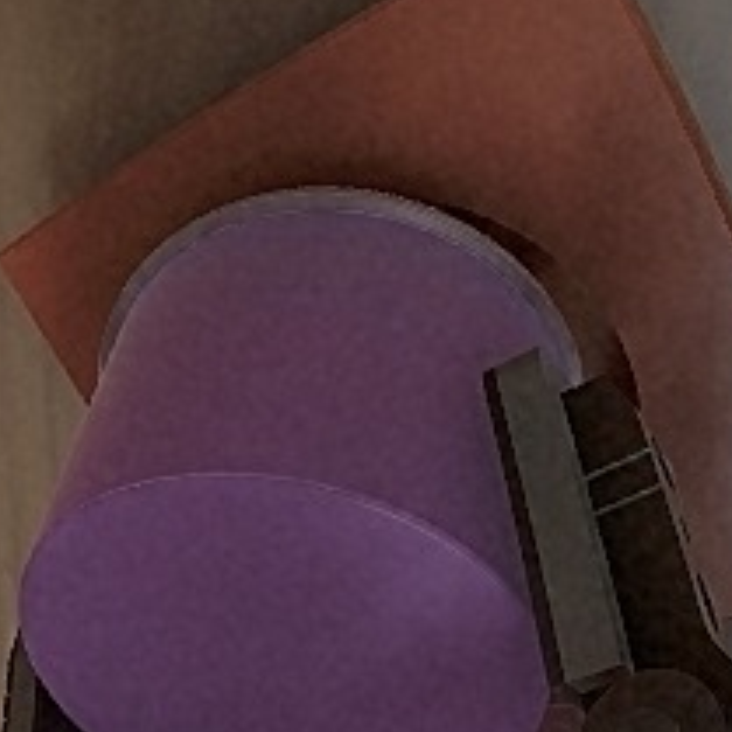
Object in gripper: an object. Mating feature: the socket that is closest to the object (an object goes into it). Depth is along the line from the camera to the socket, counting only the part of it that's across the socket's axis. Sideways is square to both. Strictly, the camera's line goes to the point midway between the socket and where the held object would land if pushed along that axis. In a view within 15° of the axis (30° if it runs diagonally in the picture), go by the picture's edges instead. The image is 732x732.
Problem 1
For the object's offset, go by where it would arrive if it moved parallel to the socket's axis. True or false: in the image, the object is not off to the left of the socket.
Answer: False

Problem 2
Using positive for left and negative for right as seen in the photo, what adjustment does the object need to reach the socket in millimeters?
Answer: -10.0 mm

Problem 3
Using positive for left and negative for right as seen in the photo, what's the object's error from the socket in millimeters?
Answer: +10.0 mm

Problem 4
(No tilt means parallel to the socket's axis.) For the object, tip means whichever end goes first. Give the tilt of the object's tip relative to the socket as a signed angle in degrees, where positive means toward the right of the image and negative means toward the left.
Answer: -12.5°

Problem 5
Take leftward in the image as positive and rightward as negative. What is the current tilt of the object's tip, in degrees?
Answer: 12.5°

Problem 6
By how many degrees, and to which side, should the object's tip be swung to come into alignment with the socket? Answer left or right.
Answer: 12.5 degrees, right

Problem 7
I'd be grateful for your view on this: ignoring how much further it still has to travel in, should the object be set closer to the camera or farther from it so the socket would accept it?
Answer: farther

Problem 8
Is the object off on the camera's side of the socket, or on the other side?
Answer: the camera's side
